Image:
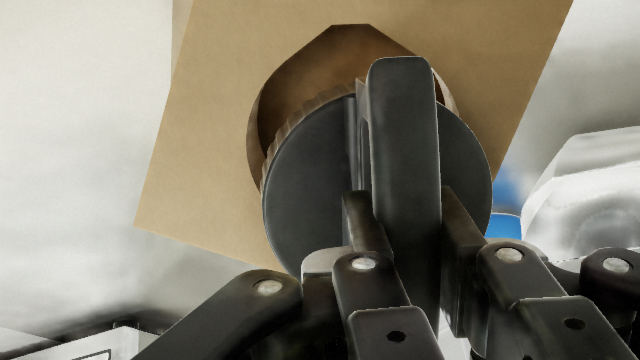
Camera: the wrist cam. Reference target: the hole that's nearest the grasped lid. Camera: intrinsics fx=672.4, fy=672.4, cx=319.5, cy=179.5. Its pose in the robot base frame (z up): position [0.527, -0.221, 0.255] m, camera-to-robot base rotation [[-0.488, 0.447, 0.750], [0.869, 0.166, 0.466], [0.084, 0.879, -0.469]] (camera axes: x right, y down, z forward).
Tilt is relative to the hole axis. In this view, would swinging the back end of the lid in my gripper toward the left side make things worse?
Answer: No
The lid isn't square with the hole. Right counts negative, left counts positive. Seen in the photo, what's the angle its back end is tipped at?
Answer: -7°
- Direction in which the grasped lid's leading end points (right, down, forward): [-0.09, -0.26, 0.96]
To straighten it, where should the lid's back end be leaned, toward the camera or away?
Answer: It should be leaned away from the camera.
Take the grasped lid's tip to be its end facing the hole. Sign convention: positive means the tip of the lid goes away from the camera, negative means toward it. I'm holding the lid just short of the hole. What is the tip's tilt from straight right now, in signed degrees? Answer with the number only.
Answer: 2
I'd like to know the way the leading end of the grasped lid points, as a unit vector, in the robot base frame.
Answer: [0.64, 0.33, -0.69]
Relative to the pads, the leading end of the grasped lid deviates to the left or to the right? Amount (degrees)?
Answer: 1 degree left
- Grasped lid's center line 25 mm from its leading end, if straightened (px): (372, 214)
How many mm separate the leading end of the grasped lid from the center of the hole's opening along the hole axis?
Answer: Unclear from nearly end-on: about 0 to 17 mm. A look from the side would help.
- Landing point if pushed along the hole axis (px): (366, 175)
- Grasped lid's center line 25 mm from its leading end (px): (382, 210)
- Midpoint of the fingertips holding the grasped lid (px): (393, 222)
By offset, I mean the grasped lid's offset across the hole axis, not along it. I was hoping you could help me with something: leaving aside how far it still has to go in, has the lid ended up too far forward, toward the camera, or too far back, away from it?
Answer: back
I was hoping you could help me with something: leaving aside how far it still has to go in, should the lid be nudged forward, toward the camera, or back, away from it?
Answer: forward
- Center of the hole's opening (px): (353, 145)
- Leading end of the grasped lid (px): (368, 186)
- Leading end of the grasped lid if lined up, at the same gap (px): (353, 155)
